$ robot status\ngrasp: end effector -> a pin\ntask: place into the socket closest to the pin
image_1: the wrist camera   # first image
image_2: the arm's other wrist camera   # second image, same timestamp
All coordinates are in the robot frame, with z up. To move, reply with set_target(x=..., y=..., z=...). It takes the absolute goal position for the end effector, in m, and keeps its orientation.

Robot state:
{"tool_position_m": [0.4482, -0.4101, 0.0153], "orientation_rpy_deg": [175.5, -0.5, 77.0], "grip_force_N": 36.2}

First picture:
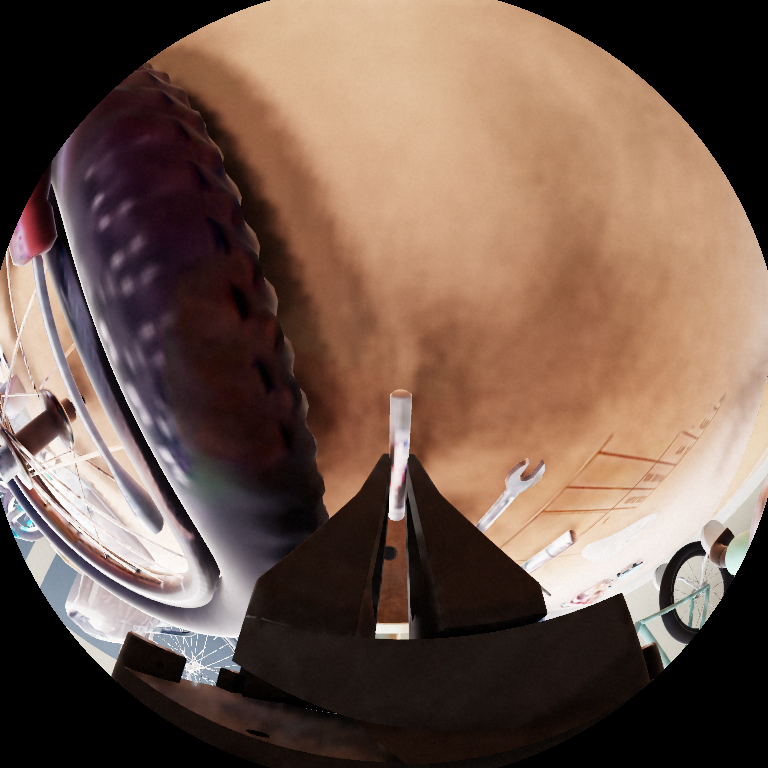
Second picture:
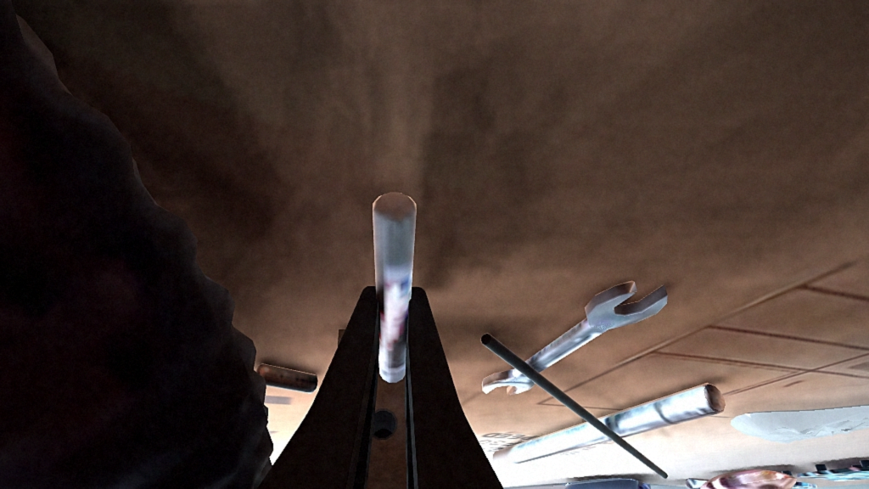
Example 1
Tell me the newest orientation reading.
[175.5, -0.5, 77.0]

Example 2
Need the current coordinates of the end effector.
[0.4482, -0.4101, 0.0153]

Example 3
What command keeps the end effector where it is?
set_target(x=0.4482, y=-0.4101, z=0.0153)
